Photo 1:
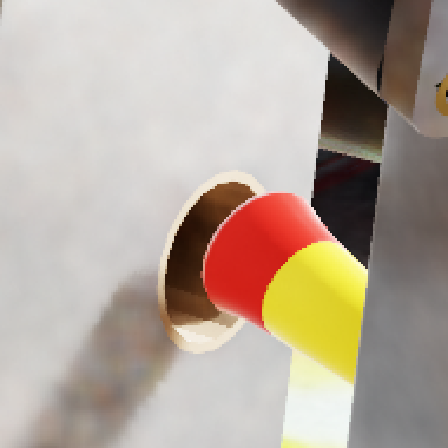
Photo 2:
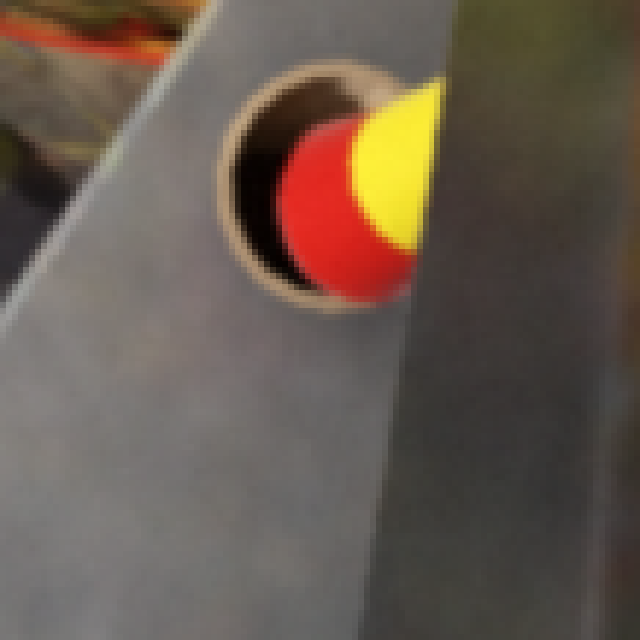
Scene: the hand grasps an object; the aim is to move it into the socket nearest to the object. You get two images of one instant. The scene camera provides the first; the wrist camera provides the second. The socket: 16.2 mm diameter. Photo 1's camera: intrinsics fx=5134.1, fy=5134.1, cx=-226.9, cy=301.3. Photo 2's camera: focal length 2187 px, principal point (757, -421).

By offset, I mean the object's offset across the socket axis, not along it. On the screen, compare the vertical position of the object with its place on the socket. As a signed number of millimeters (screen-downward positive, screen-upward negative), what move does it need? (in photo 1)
+3 mm
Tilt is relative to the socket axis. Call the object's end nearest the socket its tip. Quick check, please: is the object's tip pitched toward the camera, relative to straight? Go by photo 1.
No
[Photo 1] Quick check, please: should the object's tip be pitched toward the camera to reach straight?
Yes
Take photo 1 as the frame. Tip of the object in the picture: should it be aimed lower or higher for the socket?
lower
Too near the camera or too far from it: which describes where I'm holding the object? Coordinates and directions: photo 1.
Too near the camera.
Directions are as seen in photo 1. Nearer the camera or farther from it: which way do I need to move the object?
Farther from it.
